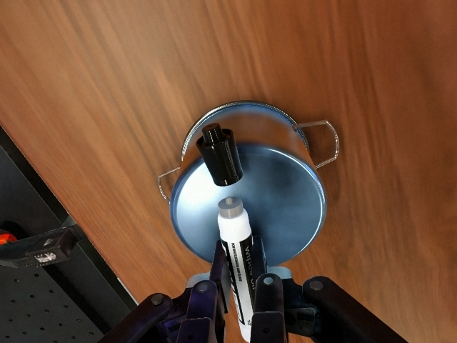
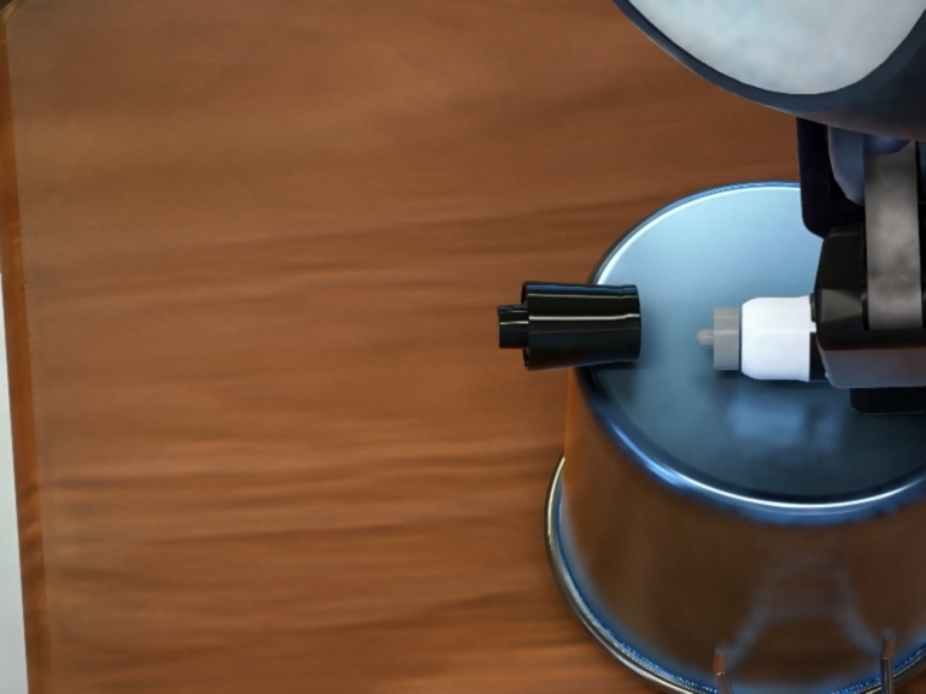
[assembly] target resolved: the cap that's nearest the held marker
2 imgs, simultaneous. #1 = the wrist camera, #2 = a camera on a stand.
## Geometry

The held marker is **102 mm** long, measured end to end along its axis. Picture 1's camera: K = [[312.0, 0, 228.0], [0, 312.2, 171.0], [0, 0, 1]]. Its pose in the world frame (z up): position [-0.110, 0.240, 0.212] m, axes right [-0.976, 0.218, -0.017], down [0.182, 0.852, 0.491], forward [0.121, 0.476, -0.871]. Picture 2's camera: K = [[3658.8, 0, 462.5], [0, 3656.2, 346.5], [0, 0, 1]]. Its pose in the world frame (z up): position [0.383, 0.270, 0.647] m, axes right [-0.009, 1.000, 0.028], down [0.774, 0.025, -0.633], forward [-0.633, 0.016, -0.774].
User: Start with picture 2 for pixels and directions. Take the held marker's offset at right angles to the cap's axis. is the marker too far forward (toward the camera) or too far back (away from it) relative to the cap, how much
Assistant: too far forward, 1.3 mm
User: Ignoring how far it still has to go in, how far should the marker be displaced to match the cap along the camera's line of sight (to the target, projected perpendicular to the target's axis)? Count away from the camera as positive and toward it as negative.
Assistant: +1.3 mm
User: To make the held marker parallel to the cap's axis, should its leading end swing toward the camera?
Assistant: yes
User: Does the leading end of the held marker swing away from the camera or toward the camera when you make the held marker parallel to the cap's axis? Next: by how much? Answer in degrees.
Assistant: toward, 9 degrees
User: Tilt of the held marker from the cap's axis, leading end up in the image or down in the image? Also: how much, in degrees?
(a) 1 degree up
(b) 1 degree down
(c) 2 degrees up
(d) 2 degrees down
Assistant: c
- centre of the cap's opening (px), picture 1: [228, 177]
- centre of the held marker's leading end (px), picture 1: [228, 196]
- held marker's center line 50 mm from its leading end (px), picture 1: [243, 270]
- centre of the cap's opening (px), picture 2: [636, 322]
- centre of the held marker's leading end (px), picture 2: [695, 338]
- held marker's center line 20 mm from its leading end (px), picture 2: [794, 338]
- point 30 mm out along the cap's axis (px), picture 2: [783, 317]
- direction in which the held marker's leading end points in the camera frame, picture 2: [-1.00, 0.00, 0.08]
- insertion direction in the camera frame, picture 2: [-1.00, 0.03, -0.07]
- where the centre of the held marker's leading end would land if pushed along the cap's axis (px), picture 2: [638, 340]
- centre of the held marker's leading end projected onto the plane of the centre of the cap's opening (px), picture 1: [221, 178]
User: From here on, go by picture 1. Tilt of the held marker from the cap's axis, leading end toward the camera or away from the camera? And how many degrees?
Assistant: away, 4 degrees
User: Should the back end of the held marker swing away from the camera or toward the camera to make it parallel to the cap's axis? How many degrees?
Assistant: away, 4 degrees
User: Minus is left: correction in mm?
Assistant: 3.3 mm
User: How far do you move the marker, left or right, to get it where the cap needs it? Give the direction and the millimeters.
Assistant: 3.3 mm right
